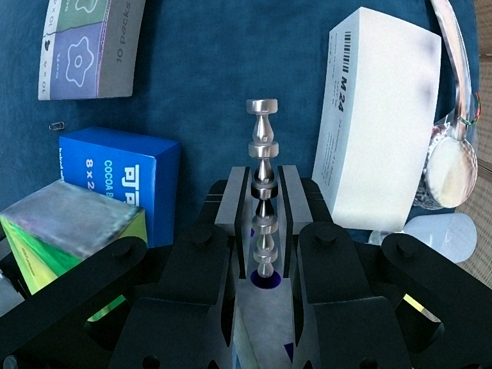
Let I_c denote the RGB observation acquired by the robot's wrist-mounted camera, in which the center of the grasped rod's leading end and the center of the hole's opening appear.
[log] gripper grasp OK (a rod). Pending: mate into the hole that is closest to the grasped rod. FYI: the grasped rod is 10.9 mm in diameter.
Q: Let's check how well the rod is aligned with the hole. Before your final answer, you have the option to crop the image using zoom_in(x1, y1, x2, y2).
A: zoom_in(220, 210, 330, 320)
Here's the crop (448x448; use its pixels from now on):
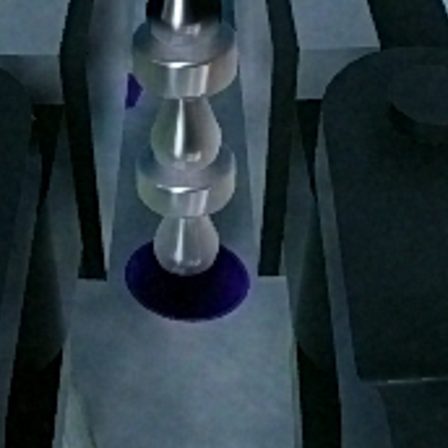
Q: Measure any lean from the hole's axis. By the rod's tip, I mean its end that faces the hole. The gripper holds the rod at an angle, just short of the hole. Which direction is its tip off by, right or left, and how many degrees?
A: Right, 6 degrees
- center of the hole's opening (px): [187, 276]
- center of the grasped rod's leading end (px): [186, 260]
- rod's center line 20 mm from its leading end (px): [185, 126]
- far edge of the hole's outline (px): [193, 239]
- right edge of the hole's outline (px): [244, 284]
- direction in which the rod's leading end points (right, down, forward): [0.05, 0.93, 0.36]
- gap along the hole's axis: 2.3 mm
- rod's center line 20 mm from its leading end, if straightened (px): [206, 126]
